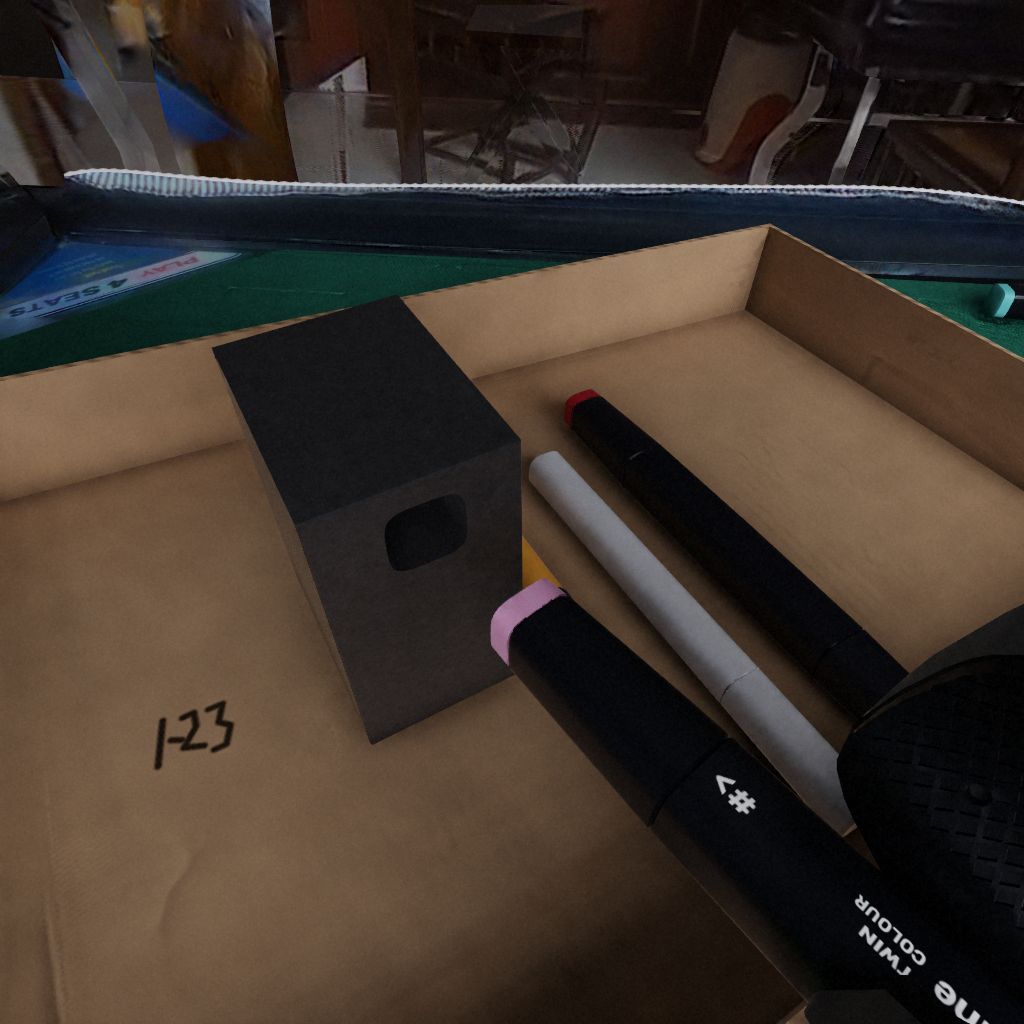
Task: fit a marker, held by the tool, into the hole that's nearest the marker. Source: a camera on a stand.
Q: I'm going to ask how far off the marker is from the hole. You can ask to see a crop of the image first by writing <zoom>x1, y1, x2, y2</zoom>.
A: <zoom>280, 340, 900, 960</zoom>
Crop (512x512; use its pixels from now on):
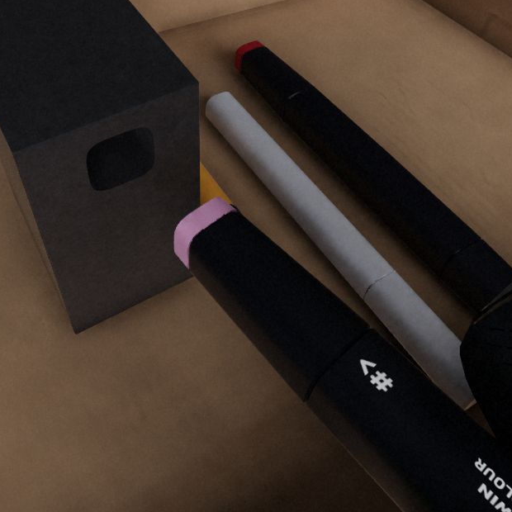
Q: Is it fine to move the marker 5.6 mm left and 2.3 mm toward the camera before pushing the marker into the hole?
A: Not yet. Tilt the marker's tail end 10° left and 5° toward the camera, pivoting on its leading end. Then make that move, and guide it straight in.
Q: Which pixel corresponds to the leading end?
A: [195, 223]
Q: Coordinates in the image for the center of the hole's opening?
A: [121, 159]
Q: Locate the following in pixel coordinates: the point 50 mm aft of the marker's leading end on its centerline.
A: [401, 429]
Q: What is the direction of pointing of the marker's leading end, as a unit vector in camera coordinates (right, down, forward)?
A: [-0.64, -0.57, 0.51]
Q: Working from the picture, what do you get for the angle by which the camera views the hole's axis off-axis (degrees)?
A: 50°
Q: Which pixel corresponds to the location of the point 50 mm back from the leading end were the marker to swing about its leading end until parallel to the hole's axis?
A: [359, 464]
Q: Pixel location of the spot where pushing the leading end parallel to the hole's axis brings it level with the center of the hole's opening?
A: [146, 151]
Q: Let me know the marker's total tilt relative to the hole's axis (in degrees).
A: 11°
